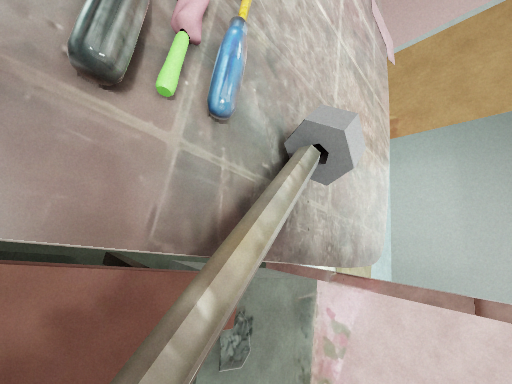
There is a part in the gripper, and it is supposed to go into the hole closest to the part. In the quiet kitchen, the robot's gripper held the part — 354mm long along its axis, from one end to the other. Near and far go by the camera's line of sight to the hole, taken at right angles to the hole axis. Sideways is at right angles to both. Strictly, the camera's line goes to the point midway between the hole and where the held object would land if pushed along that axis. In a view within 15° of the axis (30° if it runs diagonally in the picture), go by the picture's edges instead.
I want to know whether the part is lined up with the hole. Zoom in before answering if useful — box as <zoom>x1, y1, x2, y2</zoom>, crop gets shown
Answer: <zoom>250, 110, 360, 220</zoom>
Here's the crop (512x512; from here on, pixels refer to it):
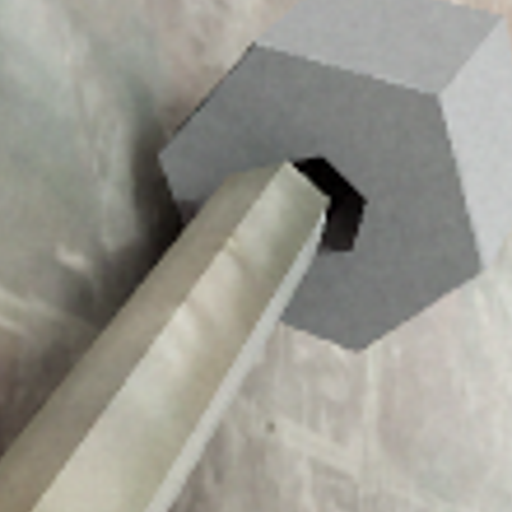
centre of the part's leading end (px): (276, 208)
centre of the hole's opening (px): (309, 208)
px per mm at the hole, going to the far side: 4.4
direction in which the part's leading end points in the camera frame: [0.46, -0.54, 0.71]
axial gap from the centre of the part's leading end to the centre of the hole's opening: 7.6 mm
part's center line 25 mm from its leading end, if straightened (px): (218, 274)
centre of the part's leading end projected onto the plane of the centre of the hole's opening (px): (292, 190)

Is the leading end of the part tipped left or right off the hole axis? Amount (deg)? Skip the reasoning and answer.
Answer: left, 4°

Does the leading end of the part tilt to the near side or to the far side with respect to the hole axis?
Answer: far side
